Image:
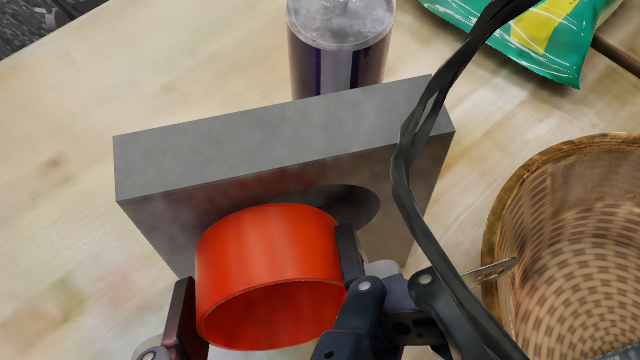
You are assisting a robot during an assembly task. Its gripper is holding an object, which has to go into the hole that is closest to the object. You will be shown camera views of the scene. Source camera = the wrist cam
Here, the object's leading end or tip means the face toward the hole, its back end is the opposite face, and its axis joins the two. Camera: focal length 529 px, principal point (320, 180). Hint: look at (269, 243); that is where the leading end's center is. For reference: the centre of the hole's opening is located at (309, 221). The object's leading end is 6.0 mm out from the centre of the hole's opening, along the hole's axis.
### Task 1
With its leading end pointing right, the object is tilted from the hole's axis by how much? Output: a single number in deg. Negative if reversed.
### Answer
1.3
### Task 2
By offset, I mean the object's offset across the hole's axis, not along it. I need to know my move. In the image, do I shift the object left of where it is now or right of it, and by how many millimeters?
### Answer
Right of it, 18 mm
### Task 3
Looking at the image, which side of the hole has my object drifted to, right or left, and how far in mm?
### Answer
Left, 18 mm
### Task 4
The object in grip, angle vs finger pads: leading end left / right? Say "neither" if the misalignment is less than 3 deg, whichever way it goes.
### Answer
neither
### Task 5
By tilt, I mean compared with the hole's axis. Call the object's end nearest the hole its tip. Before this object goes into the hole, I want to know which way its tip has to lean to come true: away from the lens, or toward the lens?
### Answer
Toward the lens
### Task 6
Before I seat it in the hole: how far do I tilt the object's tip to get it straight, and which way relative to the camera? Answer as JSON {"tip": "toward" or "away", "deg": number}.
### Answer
{"tip": "toward", "deg": 8.8}
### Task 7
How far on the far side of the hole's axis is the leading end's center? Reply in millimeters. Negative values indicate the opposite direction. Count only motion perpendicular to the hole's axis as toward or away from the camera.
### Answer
-1
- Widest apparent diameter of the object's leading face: 144 px
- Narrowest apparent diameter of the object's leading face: 75 px
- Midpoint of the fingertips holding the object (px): (272, 264)
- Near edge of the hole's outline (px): (305, 187)
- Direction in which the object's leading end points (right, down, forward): [-0.19, -0.78, 0.60]
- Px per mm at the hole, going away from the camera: 1.0
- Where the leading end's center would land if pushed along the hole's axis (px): (266, 230)
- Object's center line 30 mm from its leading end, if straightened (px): (283, 313)
